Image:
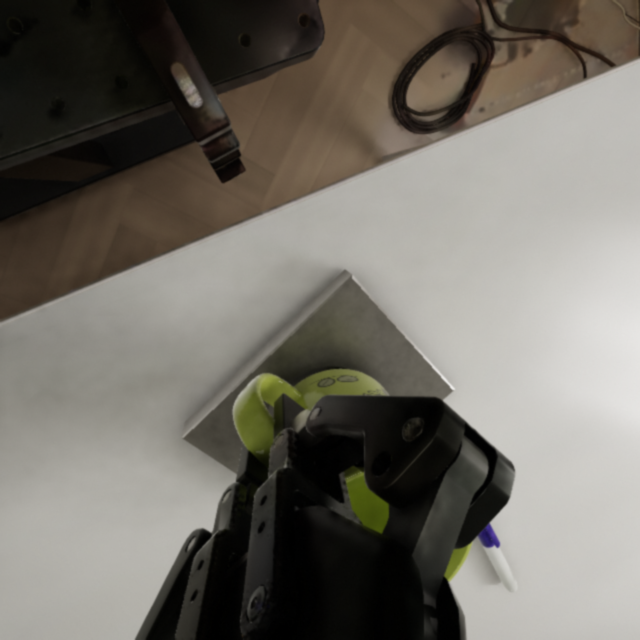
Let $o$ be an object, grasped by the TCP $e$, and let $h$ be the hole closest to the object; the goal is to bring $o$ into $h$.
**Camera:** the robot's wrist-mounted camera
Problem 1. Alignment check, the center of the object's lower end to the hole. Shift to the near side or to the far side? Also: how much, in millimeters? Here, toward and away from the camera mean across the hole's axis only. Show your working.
Leading end at (334, 425), hole at (324, 418)
Gap along the axis ≈ 22.5 mm
Pushed straight in, it lands at (327, 407)
Its miss has a component of 9.9 px to the near side
Scale that way ≈ 1.13 px/mm
Offset = 9.9 / 1.13 = 8.8 mm
Answer: 8.8 mm to the far side
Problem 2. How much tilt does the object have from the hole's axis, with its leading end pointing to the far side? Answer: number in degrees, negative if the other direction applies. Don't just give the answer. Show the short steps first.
If it were straight, the object would be seen about 38° from end-on
It's seen about 35° from end-on
Its rear end leans 38 - 35 = 3° to the near side, so its leading end points to the far side
Answer: 3
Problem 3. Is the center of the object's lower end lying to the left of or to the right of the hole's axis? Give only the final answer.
Right
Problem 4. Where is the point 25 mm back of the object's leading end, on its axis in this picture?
(343, 448)
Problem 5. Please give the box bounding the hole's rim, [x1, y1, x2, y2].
[265, 366, 379, 466]
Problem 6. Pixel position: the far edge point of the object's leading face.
(352, 472)
